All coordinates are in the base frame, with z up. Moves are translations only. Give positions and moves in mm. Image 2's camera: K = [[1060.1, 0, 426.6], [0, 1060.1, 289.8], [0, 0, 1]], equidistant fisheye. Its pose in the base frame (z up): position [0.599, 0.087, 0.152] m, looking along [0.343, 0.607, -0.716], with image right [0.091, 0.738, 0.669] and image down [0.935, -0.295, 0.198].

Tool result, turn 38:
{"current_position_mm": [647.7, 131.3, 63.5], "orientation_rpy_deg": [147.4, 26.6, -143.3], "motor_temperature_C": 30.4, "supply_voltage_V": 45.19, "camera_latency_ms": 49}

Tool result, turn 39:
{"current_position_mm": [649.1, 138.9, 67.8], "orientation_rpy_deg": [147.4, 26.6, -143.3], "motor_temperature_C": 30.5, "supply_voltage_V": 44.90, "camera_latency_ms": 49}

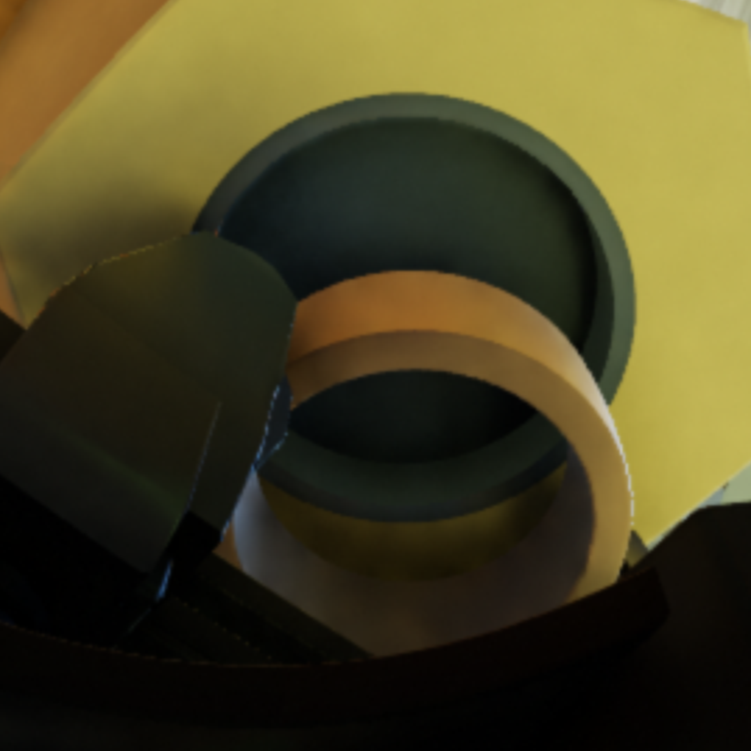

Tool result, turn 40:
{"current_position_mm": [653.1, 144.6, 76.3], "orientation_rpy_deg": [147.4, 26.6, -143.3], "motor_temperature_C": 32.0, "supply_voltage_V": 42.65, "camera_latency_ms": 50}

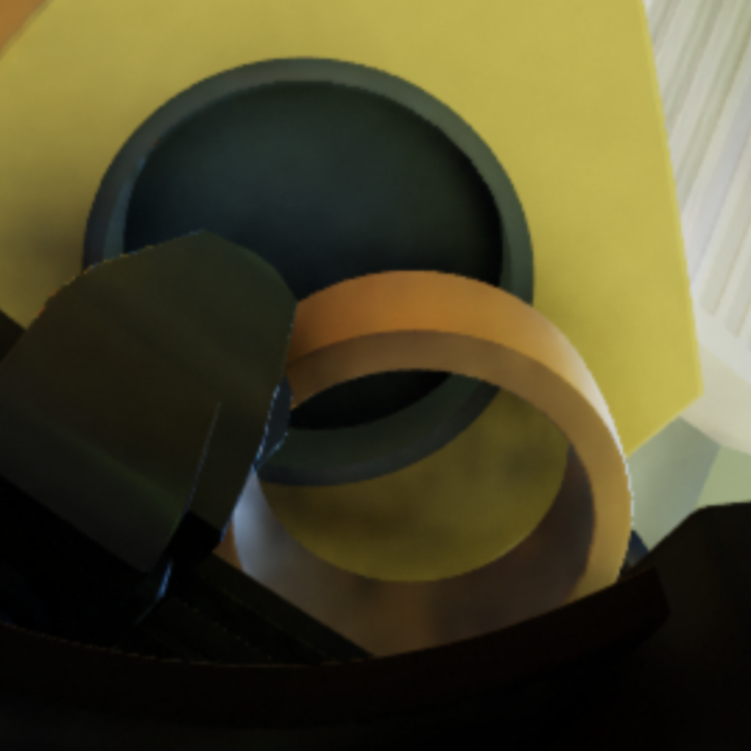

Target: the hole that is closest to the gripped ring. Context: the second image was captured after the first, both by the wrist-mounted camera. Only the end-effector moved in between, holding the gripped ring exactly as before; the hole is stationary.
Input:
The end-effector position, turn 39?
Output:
[649.1, 138.9, 67.8]
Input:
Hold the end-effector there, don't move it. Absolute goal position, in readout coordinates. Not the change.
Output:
[653.1, 144.6, 76.3]
